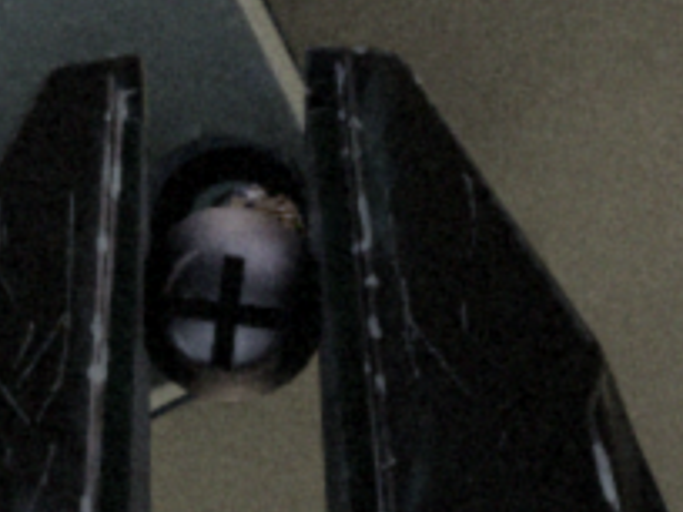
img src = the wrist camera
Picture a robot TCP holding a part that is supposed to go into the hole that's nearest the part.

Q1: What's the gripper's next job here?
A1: Tilt the part's tail end 8.0 degrees toward the top of the picture, pivoting on its leading end. Shift the part 1.8 mm left. Then push it straight in.
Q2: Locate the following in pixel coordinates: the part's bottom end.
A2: (257, 229)
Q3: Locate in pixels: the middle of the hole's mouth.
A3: (219, 225)
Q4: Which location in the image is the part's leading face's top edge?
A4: (257, 181)
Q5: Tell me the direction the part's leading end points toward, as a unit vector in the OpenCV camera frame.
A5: [0.06, -0.04, 1.00]
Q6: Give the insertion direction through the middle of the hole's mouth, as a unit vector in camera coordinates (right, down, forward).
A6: [0.07, 0.10, 0.99]
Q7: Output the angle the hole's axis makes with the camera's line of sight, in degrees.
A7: 4.0 degrees
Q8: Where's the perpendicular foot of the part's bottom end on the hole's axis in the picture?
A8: (218, 225)
